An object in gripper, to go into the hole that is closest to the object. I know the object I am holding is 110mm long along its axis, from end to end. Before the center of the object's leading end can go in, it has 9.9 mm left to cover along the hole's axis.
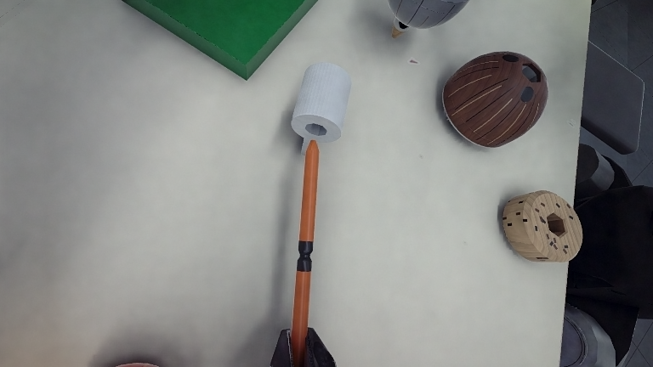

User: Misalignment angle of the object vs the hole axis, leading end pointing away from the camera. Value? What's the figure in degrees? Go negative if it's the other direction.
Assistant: -6
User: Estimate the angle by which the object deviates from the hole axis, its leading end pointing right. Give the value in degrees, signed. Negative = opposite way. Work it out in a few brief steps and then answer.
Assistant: Leading end at [313, 140]
50 mm back along its center line: [305, 244]
If it were straight, that would be at [288, 241]
The difference has a component of 17.4 px right
At about 2.25 px/mm, that's 17.4 / 2.25 = 7.7 mm
Its tail end leans asin(7.7 / 50) = 9° that way, so its leading end points left
Final answer: -9
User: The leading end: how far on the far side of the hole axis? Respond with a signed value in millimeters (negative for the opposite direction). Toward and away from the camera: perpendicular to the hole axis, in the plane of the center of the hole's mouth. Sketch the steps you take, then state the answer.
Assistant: Leading end at [313, 140], hole at [316, 129]
Gap along the axis ≈ 9.9 mm
Pushed straight in, it lands at [317, 123]
Its miss has a component of 6.3 px toward the camera
Scale that way ≈ 0.99 px/mm
Offset = 6.3 / 0.99 = 6.4 mm
Final answer: -6.4
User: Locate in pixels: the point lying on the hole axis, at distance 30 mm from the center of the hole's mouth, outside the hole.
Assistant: [303, 182]
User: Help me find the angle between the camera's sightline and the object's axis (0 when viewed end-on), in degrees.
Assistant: 69 degrees
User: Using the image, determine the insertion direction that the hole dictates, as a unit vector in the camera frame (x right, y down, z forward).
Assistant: [0.20, -0.93, 0.32]
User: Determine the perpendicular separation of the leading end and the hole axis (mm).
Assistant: 6.4 mm
